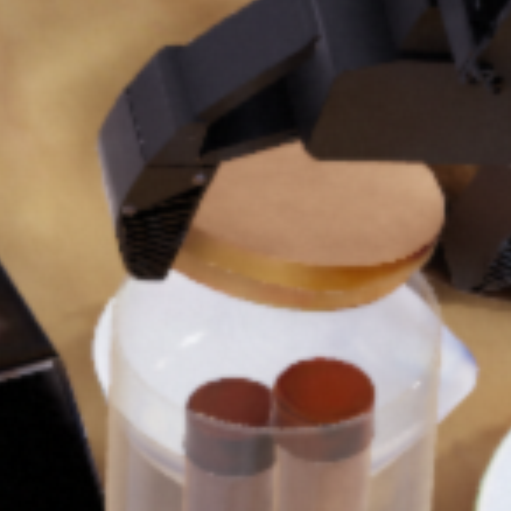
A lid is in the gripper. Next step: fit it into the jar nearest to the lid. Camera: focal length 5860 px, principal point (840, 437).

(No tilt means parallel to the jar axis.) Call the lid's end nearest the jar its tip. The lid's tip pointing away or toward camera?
toward

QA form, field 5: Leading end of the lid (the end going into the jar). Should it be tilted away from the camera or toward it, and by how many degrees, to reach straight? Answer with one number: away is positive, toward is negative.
9°

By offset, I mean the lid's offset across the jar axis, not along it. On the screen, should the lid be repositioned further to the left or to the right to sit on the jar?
It should be repositioned further to the right.

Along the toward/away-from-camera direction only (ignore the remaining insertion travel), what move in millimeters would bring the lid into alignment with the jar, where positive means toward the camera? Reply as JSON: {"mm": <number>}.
{"mm": 10.9}

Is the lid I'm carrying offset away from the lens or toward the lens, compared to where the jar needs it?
It's offset away from the lens.
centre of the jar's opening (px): (277, 321)
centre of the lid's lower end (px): (261, 225)
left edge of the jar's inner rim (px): (115, 313)
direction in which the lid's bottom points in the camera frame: [-0.30, 0.81, 0.50]
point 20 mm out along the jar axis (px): (279, 269)
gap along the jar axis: 27.6 mm
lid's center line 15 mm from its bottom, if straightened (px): (263, 186)
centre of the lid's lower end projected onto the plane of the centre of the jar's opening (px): (258, 296)
